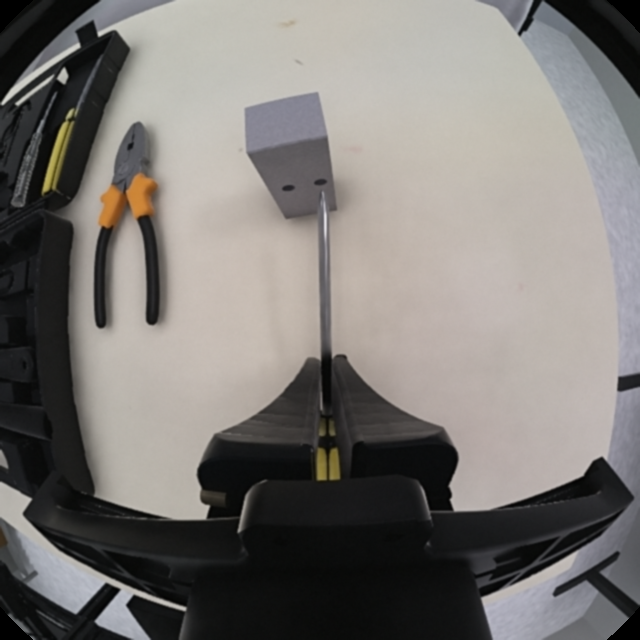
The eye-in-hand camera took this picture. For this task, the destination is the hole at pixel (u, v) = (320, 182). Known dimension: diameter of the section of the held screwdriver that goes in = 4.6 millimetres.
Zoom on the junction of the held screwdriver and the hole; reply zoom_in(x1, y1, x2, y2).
zoom_in(240, 110, 400, 270)
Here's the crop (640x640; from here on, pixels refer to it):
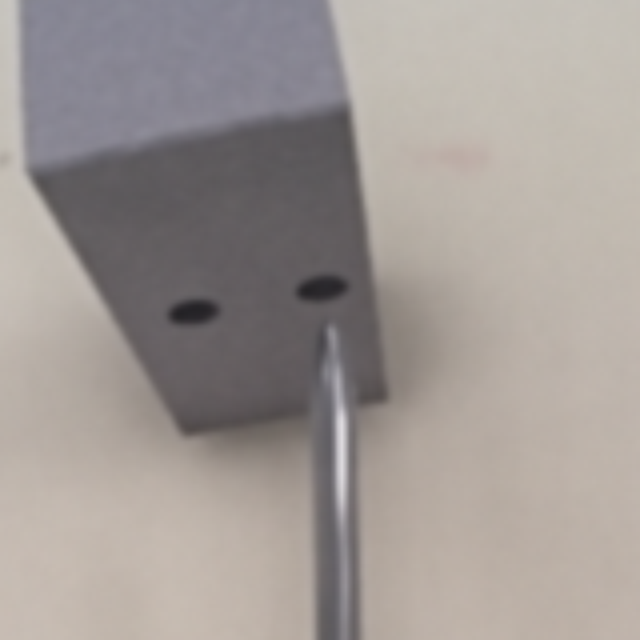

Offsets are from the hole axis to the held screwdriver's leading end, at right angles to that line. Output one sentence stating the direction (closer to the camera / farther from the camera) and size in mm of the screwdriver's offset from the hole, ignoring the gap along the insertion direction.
The screwdriver is 9 mm closer to the camera.

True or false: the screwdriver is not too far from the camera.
True

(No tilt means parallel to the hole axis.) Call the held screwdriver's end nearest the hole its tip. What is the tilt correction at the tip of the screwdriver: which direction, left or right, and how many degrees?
Left, 8°

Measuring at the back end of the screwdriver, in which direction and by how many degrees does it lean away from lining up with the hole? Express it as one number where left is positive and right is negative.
+8°

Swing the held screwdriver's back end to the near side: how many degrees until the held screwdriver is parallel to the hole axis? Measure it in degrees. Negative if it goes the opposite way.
10

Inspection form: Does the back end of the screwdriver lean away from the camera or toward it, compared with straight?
The back end leans 10° away from the camera.

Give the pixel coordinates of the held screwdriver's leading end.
(331, 321)

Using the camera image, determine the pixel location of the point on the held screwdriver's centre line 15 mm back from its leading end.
(334, 463)

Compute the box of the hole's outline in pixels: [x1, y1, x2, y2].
[295, 275, 348, 302]

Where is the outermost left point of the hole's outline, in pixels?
(295, 293)

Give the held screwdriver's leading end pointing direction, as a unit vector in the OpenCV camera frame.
[-0.02, -0.99, -0.13]

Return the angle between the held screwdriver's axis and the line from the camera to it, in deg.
72°

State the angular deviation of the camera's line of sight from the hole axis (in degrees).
61°

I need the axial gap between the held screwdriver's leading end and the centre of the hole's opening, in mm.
9 mm

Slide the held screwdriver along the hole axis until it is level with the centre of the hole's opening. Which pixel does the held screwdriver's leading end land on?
(318, 246)
